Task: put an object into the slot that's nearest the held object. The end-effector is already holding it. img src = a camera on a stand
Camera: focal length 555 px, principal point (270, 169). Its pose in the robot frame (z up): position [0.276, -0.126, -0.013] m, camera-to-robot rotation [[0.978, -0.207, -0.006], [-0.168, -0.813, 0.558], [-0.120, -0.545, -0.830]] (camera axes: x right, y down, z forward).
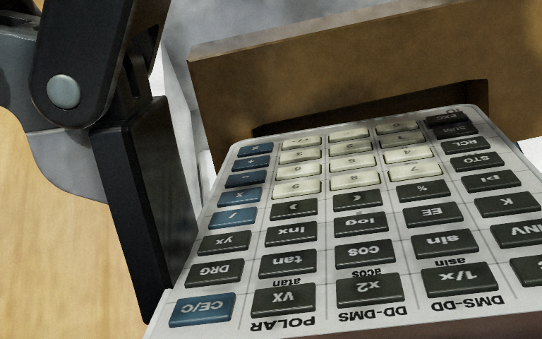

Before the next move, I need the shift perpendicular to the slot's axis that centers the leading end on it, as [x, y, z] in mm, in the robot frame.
[8.3, -0.3, -0.4]
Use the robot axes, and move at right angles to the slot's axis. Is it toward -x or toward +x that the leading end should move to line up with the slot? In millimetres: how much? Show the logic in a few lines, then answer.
Move to the right ≈ 8.2 mm, along [0.98, -0.11, -0.16]
Move toward the bottom of the picture ≈ -1.1 mm, along [-0.19, -0.55, -0.81]
x: 8.2 × 0.98 + -1.1 × -0.19 = 8.2 mm
Final answer: 8.2 mm +x
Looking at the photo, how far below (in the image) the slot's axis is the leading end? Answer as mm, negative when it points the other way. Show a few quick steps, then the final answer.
Leading end at (351, 139), slot at (371, 125)
Gap along the axis ≈ 9.5 mm
Pushed straight in, it lands at (345, 129)
Its miss has a component of 3.5 px toward the bottom of the picture
Scale that way ≈ 3.09 px/mm
Offset = 3.5 / 3.09 = 1.1 mm
Final answer: 1.1
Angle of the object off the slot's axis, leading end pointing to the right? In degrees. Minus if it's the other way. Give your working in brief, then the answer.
Leading end at (351, 139)
50 mm back along its center line: (363, 215)
If it were straight, that would be at (400, 213)
The difference has a component of 36.5 px to the left
At about 4.66 px/mm, that's 36.5 / 4.66 = 7.8 mm
Its back end leans asin(7.8 / 50) = 9° that way, so its leading end points to the right
Final answer: 9
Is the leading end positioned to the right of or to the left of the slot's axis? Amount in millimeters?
8.2 mm left
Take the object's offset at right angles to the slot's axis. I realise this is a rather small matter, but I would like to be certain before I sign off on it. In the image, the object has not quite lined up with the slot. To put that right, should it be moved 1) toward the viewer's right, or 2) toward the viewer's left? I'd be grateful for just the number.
1
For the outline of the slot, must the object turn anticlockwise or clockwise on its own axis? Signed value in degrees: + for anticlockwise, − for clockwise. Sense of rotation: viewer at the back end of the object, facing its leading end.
0
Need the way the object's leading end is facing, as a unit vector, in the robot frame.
[0.16, 0.80, -0.57]
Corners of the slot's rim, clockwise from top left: (249, 127), (487, 75), (490, 123), (259, 173)
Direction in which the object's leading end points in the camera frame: [0.09, -0.37, 0.92]
